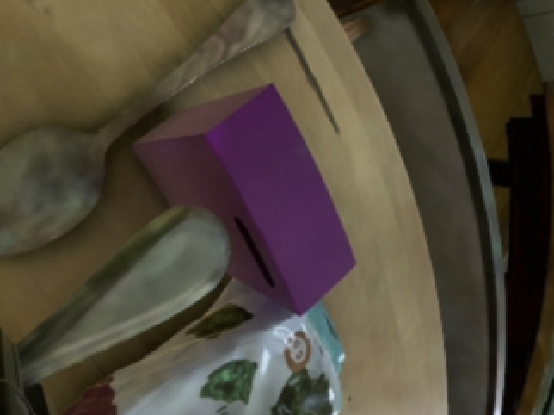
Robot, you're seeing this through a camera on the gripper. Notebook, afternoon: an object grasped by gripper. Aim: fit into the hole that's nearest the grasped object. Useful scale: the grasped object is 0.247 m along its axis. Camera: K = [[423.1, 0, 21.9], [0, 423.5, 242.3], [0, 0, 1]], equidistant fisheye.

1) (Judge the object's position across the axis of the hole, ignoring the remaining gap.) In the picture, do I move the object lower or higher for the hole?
Move it lower in the picture.
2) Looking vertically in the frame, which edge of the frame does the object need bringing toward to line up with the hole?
The bottom edge
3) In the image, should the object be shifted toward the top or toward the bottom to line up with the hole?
Toward the bottom
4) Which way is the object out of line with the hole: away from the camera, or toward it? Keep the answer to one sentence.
It is out of line toward the camera.
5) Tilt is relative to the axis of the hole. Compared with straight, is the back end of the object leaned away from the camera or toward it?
Toward the camera
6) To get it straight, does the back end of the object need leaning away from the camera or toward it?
Away from the camera
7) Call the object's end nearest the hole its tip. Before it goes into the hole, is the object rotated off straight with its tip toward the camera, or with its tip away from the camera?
It's rotated with its tip away from the camera.
